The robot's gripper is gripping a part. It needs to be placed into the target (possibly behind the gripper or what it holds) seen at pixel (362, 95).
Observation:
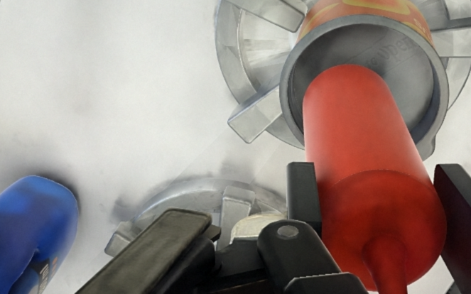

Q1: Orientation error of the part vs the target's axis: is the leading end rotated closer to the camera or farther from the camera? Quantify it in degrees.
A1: farther, 1 degree
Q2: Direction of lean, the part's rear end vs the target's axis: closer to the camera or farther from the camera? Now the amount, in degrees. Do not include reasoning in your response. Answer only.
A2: closer, 1 degree
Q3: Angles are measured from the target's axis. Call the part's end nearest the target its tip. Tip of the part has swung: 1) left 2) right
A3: 1
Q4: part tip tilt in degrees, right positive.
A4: -6
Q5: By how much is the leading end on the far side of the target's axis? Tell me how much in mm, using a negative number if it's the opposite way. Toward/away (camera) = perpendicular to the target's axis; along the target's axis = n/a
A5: 1
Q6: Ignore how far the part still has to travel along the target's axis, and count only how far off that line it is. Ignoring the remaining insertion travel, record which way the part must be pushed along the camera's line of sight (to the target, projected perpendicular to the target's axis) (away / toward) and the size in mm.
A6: Toward, 1 mm
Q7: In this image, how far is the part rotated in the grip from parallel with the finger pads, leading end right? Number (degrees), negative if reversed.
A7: 1
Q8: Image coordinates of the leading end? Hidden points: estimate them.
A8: (347, 105)
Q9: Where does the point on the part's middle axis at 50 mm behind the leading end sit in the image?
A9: (362, 167)
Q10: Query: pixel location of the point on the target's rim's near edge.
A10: (362, 23)
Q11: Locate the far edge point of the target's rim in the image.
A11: (362, 162)
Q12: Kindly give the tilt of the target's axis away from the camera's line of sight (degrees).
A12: 23 degrees
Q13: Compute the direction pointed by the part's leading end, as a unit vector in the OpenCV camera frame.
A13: [0.02, -0.32, 0.95]
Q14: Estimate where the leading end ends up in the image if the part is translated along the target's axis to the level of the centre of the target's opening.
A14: (347, 98)
